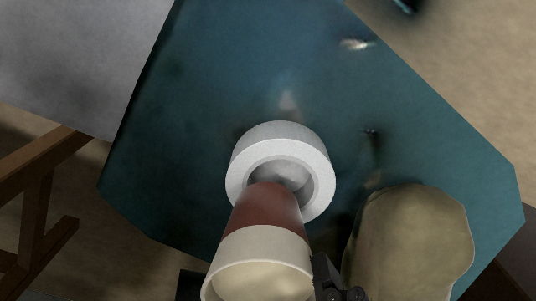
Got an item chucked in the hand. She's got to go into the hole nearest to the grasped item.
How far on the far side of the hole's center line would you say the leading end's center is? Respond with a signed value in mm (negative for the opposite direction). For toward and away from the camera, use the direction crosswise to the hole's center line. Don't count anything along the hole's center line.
8.2

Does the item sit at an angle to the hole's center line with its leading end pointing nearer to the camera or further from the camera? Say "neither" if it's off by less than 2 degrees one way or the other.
neither
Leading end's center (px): (266, 204)
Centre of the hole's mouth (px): (280, 188)
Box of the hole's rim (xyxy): [246, 159, 314, 213]
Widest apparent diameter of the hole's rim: 68 px
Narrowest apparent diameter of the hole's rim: 54 px
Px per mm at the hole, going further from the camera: 1.1
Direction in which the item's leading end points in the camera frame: [0.03, -0.47, 0.88]
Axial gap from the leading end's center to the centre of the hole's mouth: 9.6 mm
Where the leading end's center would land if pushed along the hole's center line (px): (267, 196)
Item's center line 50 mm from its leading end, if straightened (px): (264, 261)
